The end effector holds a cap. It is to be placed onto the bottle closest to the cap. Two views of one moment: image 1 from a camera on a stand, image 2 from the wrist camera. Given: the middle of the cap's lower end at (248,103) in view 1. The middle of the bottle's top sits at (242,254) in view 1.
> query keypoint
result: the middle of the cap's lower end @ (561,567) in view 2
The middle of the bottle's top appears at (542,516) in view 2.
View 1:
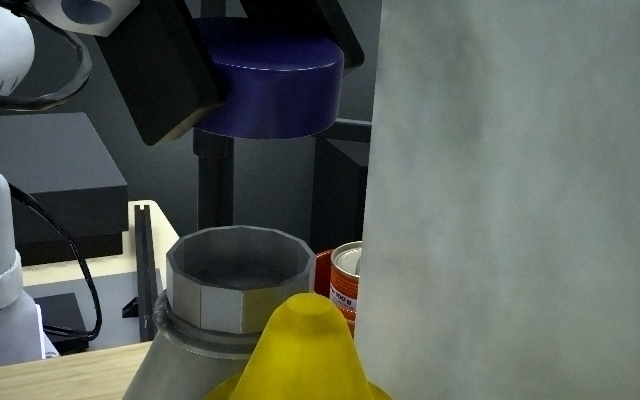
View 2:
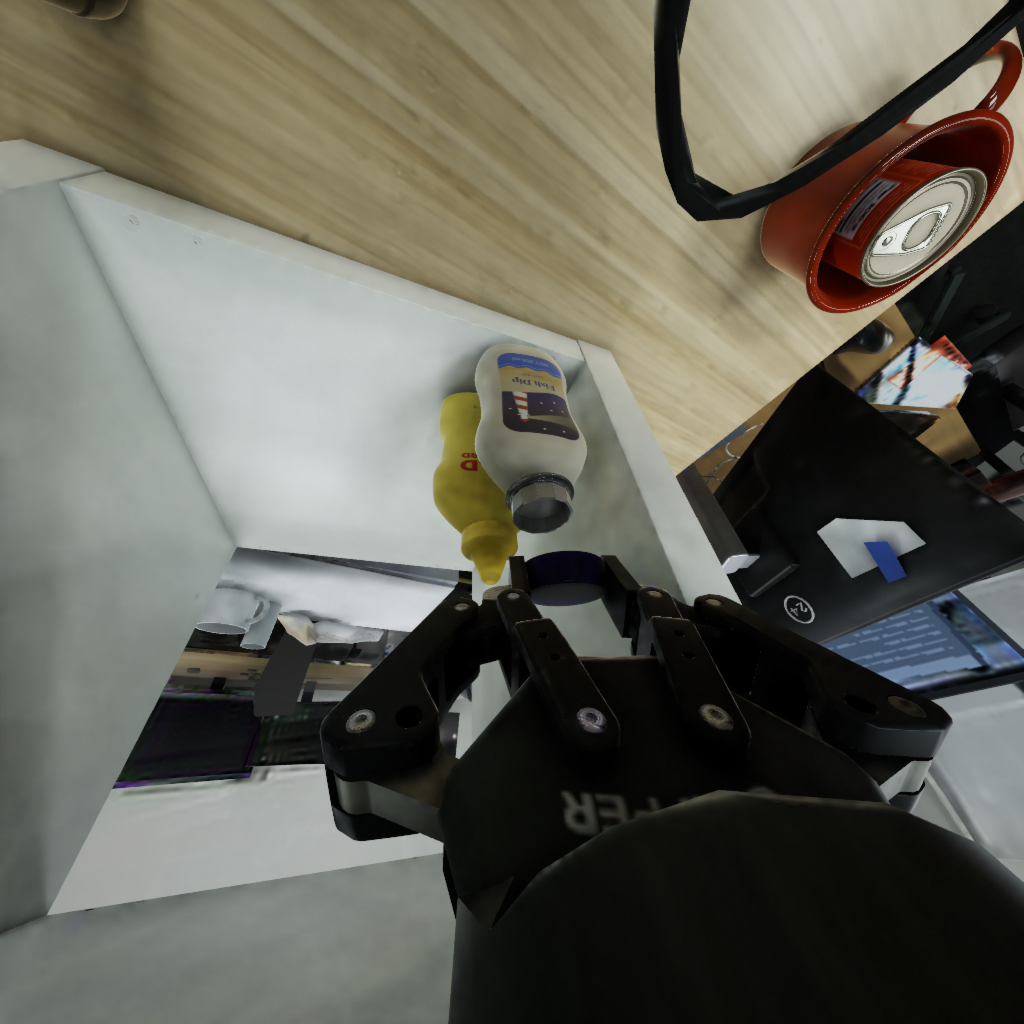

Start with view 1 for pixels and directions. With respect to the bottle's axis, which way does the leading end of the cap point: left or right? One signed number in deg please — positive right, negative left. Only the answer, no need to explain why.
-3.7
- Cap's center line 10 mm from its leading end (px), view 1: (252,60)
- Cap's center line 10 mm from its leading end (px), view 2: (564,587)

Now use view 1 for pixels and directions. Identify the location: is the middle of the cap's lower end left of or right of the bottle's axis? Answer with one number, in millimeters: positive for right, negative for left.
1

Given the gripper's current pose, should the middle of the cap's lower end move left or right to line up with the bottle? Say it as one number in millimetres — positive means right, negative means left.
-1
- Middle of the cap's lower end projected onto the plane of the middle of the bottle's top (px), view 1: (244,243)
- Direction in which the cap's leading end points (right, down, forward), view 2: [-0.02, -0.86, 0.51]

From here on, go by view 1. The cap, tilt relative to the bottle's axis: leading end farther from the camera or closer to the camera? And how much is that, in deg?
Farther, 7.1°

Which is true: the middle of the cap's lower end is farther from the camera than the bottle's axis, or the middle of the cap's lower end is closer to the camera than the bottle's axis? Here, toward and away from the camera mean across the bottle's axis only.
Farther

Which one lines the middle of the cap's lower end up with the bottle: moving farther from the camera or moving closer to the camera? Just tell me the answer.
Closer
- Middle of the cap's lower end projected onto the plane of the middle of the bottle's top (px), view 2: (551,512)
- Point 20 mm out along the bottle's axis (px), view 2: (547,546)
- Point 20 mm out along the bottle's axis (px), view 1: (243,173)

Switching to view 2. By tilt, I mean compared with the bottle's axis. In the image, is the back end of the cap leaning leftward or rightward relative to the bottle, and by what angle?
Leftward, 4.1°

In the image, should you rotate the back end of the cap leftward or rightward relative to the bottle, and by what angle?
Rightward, 4.1°

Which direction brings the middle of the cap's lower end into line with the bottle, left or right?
Left

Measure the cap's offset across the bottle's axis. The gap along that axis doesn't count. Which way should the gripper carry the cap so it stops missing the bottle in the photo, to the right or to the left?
It should carry it to the left.
